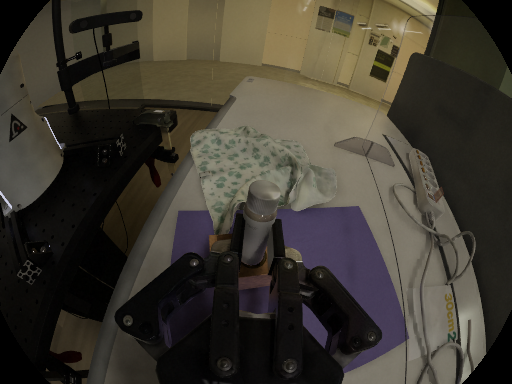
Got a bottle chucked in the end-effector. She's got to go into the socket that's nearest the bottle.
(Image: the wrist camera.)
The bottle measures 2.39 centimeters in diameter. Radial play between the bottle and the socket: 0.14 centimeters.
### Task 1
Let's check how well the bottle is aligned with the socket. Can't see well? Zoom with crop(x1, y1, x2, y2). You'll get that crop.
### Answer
crop(190, 150, 330, 290)
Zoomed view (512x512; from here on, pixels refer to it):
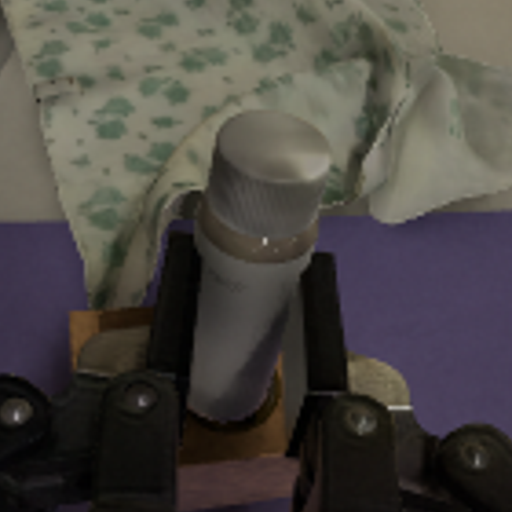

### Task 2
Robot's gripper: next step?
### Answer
Tilt the bottle's back end 9° nearer to the camera, pivoting on its leading end. Shift the bottle 2 mm to the right and 9 mm further from the camera. Then slide it straight in.
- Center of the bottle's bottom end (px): [220, 384]
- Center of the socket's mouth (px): [228, 384]
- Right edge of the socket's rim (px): [274, 395]
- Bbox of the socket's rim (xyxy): [181, 342, 275, 428]
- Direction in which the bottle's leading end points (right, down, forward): [-0.14, 0.77, 0.62]
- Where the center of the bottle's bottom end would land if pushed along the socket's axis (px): [214, 410]
